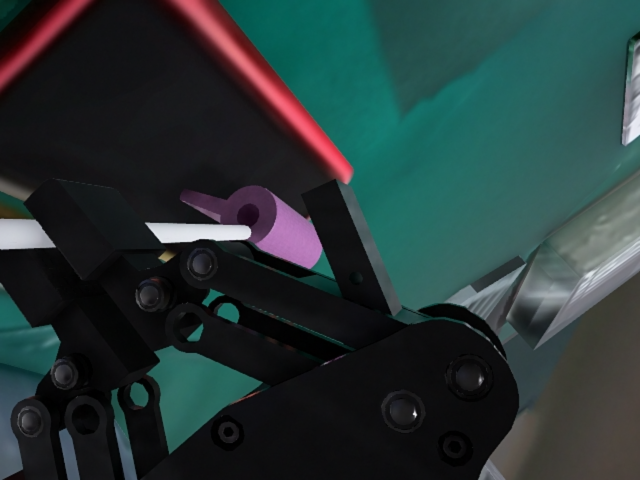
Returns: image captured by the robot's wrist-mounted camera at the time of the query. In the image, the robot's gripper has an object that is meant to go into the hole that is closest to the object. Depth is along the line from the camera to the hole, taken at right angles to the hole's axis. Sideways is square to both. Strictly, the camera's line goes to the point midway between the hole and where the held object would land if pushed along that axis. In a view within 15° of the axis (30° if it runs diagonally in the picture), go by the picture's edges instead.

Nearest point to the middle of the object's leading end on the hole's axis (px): (245, 214)

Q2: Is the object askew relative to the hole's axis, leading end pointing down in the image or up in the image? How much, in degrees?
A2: Up, 9.1°

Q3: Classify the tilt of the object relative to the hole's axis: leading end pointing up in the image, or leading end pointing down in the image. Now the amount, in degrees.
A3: Up, 9.1°
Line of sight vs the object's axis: 18.5°

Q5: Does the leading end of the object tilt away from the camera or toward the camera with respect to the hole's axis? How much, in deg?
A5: Away, 17.6°
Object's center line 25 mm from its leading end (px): (218, 232)
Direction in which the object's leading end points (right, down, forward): [0.20, -0.01, 0.98]
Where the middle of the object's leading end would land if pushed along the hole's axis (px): (247, 233)
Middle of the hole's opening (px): (248, 215)
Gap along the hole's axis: 1.6 mm
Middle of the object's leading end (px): (245, 232)

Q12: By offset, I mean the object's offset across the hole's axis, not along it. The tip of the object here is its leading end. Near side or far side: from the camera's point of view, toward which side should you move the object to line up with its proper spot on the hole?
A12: Far side
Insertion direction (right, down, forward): [0.37, 0.27, 0.89]
